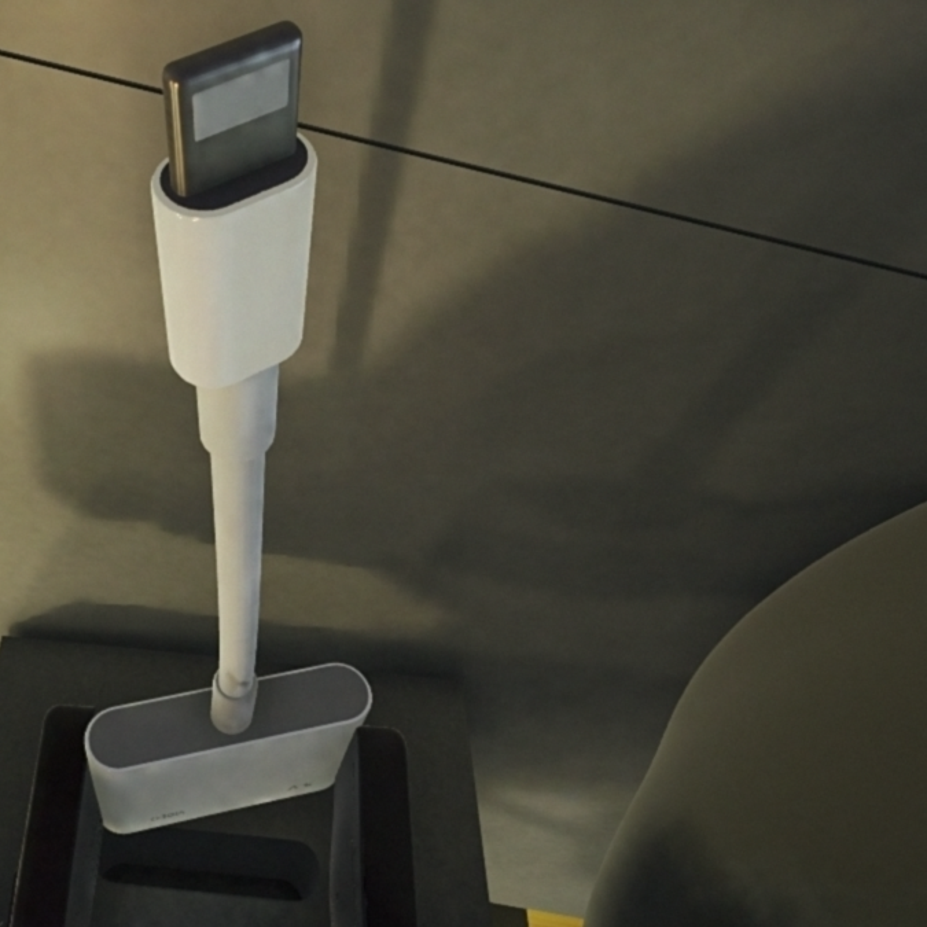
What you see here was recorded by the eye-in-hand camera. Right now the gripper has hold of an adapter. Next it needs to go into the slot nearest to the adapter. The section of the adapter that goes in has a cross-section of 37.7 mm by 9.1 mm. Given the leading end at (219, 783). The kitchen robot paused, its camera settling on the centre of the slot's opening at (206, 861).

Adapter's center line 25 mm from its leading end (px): (230, 715)
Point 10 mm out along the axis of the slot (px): (209, 839)
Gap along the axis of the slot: 25.5 mm

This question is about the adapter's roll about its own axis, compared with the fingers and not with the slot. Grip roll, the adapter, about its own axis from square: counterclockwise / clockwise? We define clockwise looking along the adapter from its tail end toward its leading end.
Counterclockwise

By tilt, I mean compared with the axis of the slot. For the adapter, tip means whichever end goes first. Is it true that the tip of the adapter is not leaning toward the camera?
Yes

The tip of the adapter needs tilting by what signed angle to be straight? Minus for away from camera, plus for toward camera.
+3°

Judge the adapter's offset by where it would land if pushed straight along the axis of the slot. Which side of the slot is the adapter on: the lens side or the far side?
the far side

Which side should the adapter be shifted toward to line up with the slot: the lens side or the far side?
the lens side

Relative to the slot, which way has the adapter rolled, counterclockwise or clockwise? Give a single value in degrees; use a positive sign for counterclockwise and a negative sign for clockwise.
+18

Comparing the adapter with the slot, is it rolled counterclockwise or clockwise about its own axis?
Counterclockwise

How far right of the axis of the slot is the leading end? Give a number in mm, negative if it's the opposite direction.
+0.2
